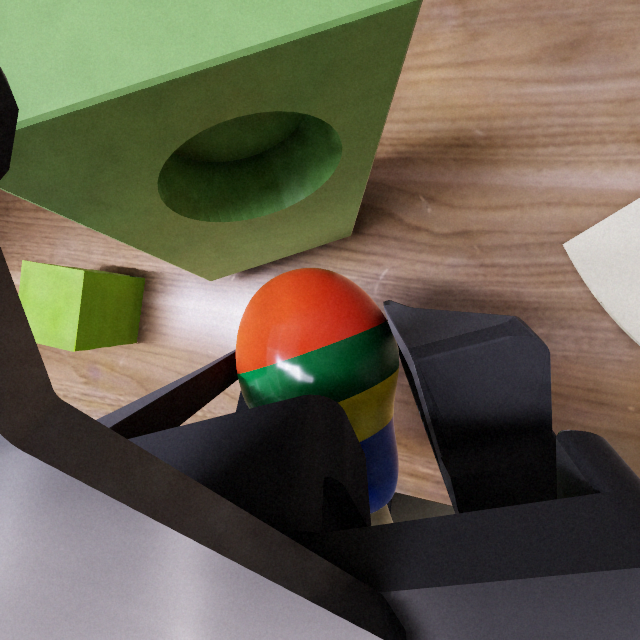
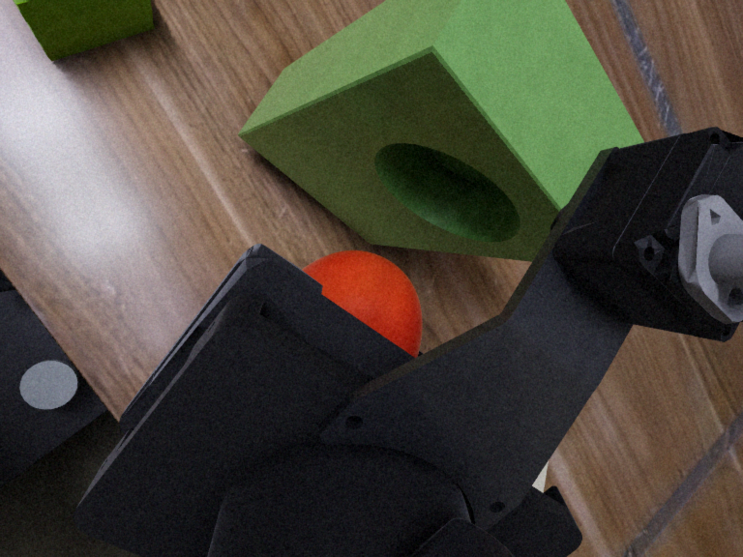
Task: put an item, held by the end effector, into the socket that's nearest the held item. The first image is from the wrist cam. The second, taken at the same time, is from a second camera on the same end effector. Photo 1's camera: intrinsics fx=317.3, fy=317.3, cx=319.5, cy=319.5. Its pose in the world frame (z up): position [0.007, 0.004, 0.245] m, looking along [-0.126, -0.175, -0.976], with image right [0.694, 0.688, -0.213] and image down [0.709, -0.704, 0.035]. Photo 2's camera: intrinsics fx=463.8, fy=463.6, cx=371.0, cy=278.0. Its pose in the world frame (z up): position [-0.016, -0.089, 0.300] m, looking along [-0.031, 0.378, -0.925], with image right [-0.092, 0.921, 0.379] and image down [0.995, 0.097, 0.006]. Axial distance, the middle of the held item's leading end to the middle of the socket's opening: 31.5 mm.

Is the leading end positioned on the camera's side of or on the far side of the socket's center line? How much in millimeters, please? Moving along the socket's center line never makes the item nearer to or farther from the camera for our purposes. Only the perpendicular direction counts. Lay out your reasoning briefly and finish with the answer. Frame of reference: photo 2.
Photo 2: leading end at [386, 261], socket at [443, 197]
Photo 1: leading end at [288, 273], socket at [255, 180]
Let g be the gap along the axis, d the offset away from photo 2's camera, and s the offset to the right in photo 2
s ≈ -7.1 mm
In photo 2 it looks 33.2 mm out along the axis: 0.91 g + 0.41 d + 0.01 s = 33.2
In photo 1 it looks 0.8 mm across the axis (right is positive): 0.59 d + 0.8 s = 0.8
Solving: g = 31.6 mm, d = 11.0 mm
=> Far side, 11.0 mm
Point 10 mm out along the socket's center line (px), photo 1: [264, 207]
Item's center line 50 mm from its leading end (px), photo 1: [330, 396]
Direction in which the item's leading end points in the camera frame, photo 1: [-0.33, -0.95, 0.02]
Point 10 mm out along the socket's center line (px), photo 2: [431, 218]
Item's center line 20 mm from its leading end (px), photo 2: [361, 303]
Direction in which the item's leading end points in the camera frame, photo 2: [0.49, -0.85, 0.18]
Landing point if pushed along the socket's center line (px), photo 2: [423, 198]
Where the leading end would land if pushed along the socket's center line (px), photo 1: [263, 196]
